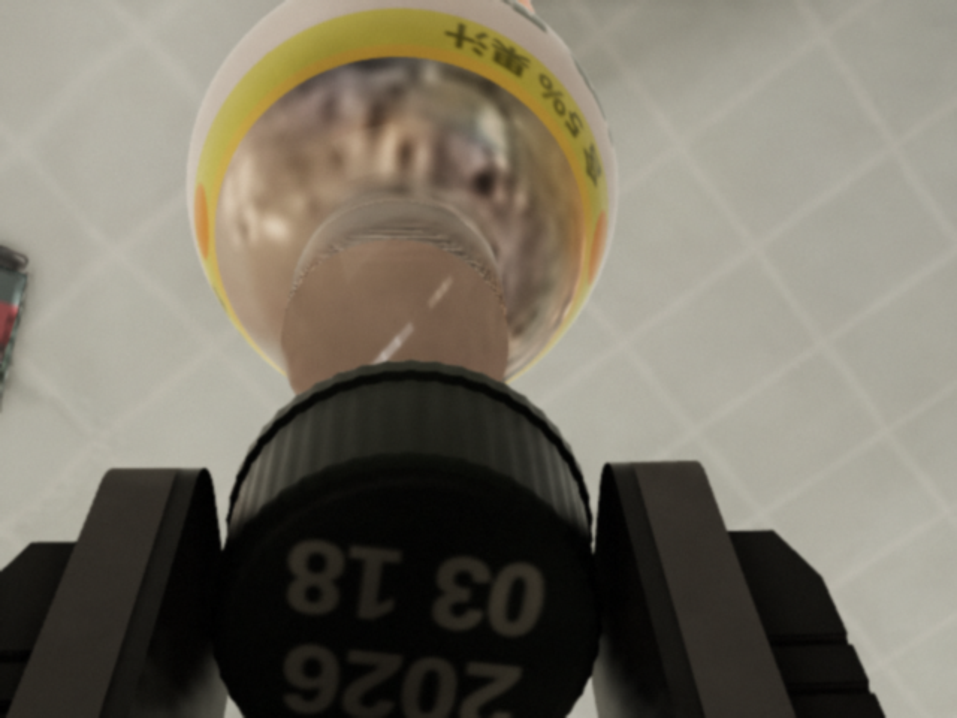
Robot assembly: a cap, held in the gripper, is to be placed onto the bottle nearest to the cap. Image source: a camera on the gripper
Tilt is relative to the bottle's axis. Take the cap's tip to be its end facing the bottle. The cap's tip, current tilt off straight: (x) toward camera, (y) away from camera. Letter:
y
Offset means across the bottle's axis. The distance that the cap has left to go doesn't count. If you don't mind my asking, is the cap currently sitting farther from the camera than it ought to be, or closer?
farther
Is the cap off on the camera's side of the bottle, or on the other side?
the other side
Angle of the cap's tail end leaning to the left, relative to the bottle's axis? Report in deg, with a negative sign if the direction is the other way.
0.4
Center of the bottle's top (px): (395, 348)
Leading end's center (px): (411, 525)
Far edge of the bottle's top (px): (392, 450)
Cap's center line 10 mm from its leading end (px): (409, 589)
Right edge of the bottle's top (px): (509, 351)
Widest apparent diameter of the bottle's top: 228 px
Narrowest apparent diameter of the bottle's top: 209 px
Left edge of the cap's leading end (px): (230, 521)
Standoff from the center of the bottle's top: 32 mm
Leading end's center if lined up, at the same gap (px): (388, 494)
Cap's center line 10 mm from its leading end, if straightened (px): (410, 593)
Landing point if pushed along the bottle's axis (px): (413, 373)
